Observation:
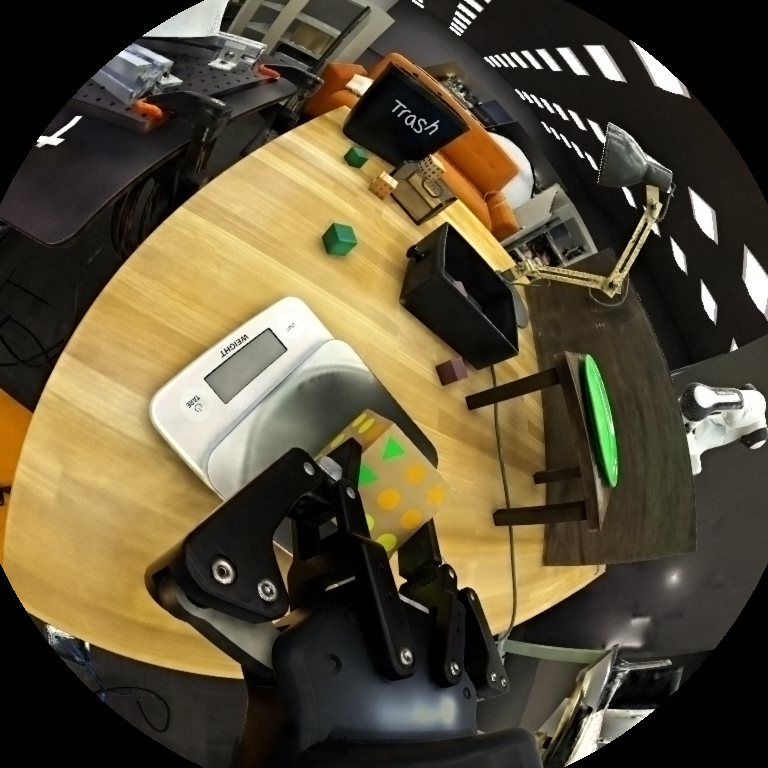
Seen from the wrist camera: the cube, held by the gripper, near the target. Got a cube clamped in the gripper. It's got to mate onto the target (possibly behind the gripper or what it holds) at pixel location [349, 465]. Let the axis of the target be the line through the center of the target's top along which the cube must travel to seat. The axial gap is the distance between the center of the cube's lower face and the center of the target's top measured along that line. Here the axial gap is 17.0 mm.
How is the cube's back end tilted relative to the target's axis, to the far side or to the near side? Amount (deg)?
Near side, 24°

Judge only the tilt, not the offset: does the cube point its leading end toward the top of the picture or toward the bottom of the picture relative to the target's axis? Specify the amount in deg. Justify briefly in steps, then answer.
Leading end at x=363, y=465
50 mm back along its center line: x=385, y=495
If it were straight, that would be at x=417, y=459
The difference has a component of 30.8 px toward the bottom of the picture
At about 1.87 px/mm, that's 30.8 / 1.87 = 16.5 mm
Its back end leans asin(16.5 / 50) = 19° that way, so its leading end points toward the top of the picture
So: Up, 19°

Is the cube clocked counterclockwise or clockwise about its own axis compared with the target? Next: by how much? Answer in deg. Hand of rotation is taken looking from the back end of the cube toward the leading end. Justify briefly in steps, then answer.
Across its leading end, its midline runs from x=334, y=493 to x=393, y=437
Matched to the target, that would run from x=334, y=493 to x=393, y=437
So it's rolled about 0°
So: 0°

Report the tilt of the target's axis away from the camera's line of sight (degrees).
33°

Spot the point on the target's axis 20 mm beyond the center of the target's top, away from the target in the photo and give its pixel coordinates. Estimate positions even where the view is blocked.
x=365, y=463

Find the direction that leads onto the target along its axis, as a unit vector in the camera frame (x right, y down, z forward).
[-0.63, 0.28, 0.72]
